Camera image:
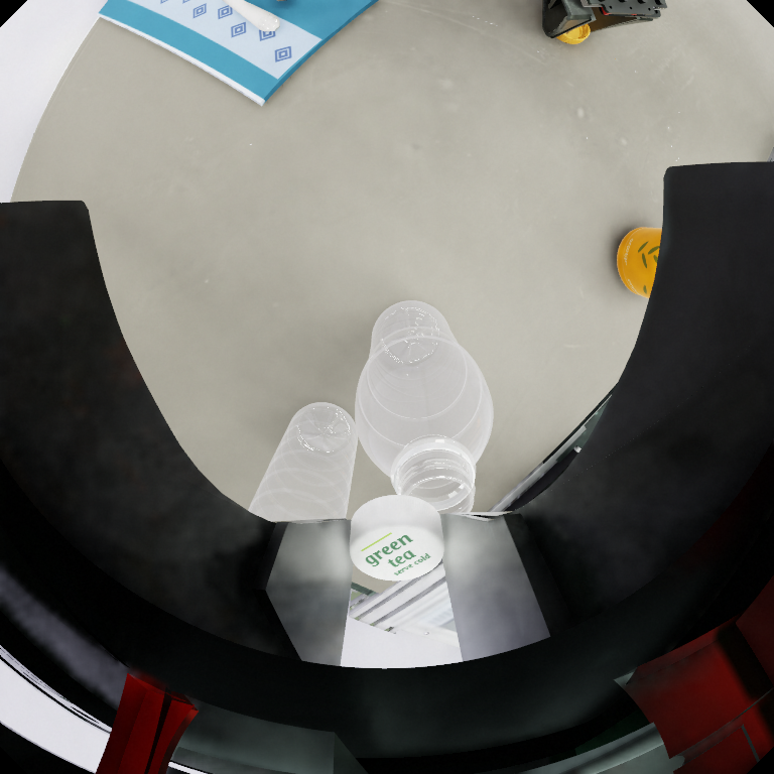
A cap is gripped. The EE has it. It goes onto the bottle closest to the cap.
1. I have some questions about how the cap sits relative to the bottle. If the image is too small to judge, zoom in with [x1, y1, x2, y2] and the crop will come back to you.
[270, 350, 540, 620]
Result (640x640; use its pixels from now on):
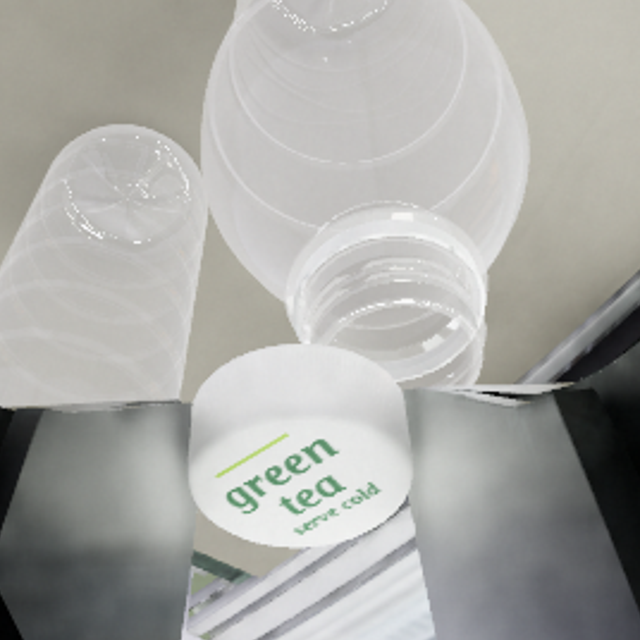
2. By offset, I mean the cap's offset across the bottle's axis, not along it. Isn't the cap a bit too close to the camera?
No
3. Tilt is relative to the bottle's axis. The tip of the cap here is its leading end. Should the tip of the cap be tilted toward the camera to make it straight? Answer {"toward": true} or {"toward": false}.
{"toward": false}
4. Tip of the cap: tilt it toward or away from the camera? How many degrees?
Away, 2°
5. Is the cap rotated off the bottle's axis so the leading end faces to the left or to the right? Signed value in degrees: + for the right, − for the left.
-1
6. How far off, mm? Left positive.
14.6 mm
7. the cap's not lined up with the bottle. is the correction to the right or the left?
to the right
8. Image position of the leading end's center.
(298, 421)
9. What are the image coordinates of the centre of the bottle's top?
(398, 366)
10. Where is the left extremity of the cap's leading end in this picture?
(192, 428)
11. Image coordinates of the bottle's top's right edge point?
(484, 357)
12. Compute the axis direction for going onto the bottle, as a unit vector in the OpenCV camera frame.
[0.02, -0.40, 0.92]
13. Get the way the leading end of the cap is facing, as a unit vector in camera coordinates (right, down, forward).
[-0.01, -0.42, 0.91]
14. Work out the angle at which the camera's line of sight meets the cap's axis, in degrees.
47 deg
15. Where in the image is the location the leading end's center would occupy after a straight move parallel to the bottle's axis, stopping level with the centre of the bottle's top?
(298, 396)
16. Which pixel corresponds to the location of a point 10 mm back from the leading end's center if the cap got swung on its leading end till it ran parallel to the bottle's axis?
(299, 474)
